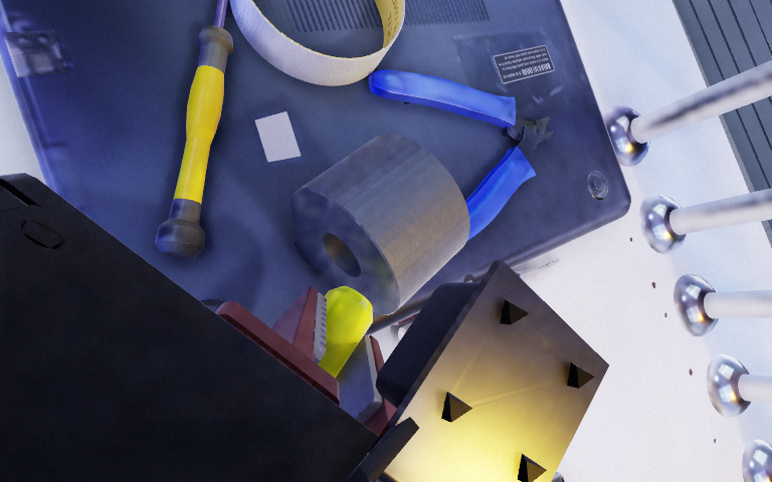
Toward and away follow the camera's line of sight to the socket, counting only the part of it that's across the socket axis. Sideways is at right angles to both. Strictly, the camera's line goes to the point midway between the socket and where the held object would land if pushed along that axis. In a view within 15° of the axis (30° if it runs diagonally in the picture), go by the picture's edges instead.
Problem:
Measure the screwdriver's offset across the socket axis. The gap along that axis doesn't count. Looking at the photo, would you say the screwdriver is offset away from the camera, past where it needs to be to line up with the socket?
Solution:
No
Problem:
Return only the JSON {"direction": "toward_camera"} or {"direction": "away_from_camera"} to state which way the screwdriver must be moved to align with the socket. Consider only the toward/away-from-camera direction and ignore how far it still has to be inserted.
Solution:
{"direction": "away_from_camera"}
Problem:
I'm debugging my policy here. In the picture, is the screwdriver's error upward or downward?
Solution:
Downward
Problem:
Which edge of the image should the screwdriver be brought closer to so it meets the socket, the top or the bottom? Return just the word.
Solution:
top
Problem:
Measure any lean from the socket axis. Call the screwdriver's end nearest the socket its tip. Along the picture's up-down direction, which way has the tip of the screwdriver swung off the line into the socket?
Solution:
Upward
